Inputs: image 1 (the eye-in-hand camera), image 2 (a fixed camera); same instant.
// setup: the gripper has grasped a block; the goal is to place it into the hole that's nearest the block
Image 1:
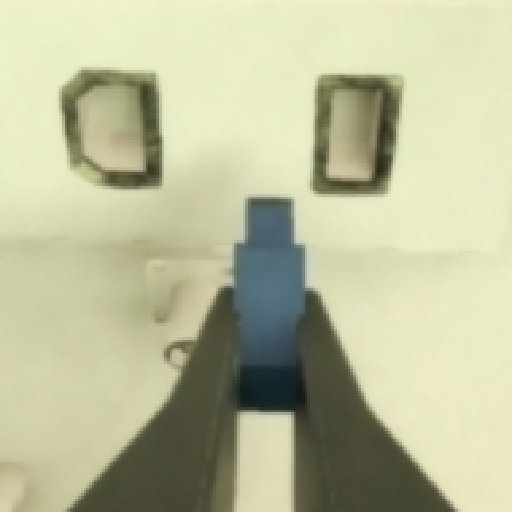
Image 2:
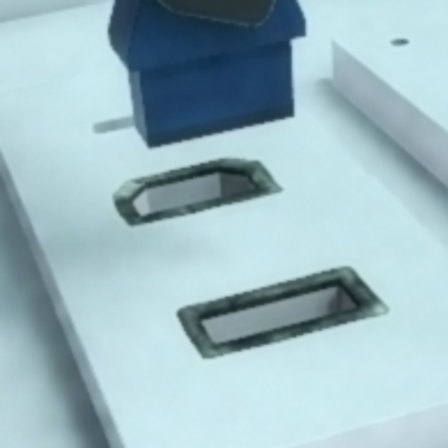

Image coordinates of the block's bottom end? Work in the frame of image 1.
(268, 243)
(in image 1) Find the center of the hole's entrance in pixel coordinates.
(353, 138)
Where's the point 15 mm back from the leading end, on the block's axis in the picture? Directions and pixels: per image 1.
(267, 324)
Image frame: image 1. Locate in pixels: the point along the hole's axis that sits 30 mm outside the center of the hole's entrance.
(359, 286)
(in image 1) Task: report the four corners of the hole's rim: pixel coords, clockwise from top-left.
(332, 88), (384, 89), (373, 185), (325, 183)
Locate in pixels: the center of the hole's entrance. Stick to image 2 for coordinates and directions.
(279, 310)
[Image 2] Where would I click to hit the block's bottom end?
(214, 122)
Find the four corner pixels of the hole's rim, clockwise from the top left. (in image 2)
(195, 314), (339, 277), (363, 306), (214, 345)
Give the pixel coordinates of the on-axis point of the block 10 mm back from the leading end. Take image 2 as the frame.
(207, 40)
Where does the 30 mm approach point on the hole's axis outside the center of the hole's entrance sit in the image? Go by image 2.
(262, 73)
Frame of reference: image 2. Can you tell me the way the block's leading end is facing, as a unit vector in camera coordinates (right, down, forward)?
[0.08, 0.77, 0.63]
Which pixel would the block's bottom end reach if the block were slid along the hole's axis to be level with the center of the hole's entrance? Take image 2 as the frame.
(229, 268)
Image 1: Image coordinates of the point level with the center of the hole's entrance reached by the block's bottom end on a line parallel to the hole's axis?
(271, 147)
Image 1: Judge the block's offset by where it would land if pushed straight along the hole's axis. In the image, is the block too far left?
Yes
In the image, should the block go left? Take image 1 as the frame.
No
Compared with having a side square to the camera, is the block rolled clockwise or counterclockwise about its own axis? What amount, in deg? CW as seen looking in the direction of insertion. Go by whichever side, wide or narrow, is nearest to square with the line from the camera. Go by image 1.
1° clockwise
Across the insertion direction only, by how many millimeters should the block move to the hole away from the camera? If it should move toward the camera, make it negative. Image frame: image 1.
-2 mm
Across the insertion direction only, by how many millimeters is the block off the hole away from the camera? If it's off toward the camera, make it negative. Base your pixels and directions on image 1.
+2 mm
